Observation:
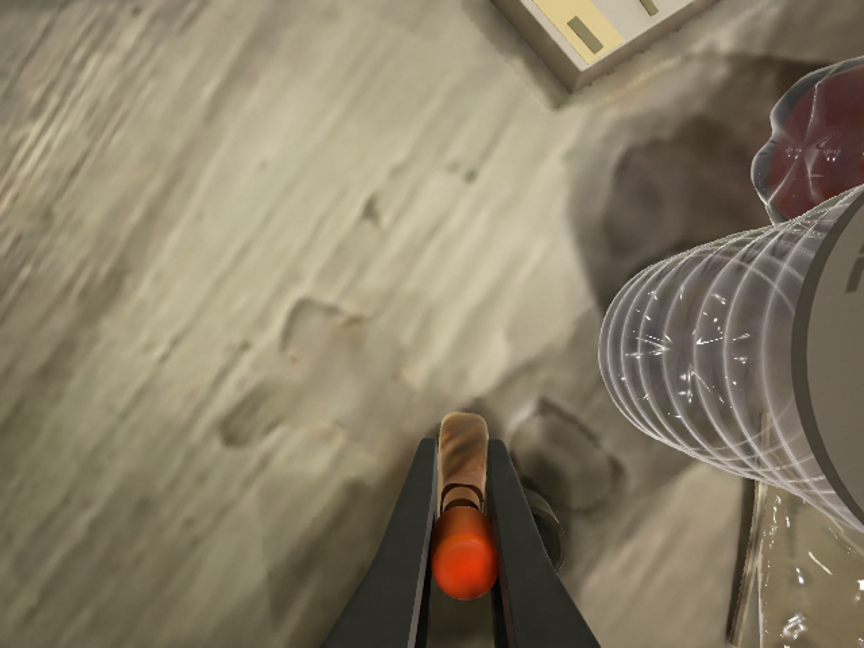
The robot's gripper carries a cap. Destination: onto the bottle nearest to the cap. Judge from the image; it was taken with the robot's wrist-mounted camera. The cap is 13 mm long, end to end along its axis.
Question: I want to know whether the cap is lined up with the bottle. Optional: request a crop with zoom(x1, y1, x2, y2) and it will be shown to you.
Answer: zoom(380, 450, 520, 590)
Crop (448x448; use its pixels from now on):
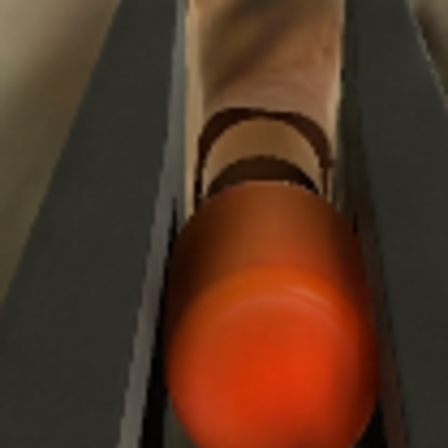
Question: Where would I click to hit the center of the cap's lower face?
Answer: (267, 272)
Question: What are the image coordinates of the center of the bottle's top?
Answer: (262, 219)
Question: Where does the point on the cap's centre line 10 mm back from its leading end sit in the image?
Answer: (271, 351)
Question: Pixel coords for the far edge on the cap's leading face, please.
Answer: (268, 371)
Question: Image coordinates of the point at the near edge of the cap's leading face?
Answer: (265, 172)
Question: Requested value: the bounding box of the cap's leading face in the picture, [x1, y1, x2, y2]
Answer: [167, 173, 366, 370]
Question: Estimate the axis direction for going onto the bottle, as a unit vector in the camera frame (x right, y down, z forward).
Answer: [0.06, 0.04, 1.00]
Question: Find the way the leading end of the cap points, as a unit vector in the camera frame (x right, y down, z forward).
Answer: [0.04, -0.02, 1.00]
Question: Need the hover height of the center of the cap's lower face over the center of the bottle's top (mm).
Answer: 16.1 mm
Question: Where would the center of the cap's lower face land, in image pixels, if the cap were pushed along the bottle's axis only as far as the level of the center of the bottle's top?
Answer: (265, 186)
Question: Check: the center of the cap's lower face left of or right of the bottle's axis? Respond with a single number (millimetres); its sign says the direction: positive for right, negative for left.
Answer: 0.2
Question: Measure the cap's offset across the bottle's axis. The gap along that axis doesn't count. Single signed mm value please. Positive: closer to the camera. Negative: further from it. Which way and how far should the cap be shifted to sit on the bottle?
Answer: -2.4
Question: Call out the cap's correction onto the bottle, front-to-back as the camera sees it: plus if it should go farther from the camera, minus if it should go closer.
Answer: +2.4 mm
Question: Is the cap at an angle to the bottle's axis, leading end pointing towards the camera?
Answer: Yes
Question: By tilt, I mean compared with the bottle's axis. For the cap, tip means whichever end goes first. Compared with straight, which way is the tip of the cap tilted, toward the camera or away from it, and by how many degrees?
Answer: Toward the camera, 3.5°
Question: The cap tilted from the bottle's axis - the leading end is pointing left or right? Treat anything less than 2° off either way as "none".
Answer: none
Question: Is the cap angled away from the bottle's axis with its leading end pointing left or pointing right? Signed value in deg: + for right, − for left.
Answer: -1.0
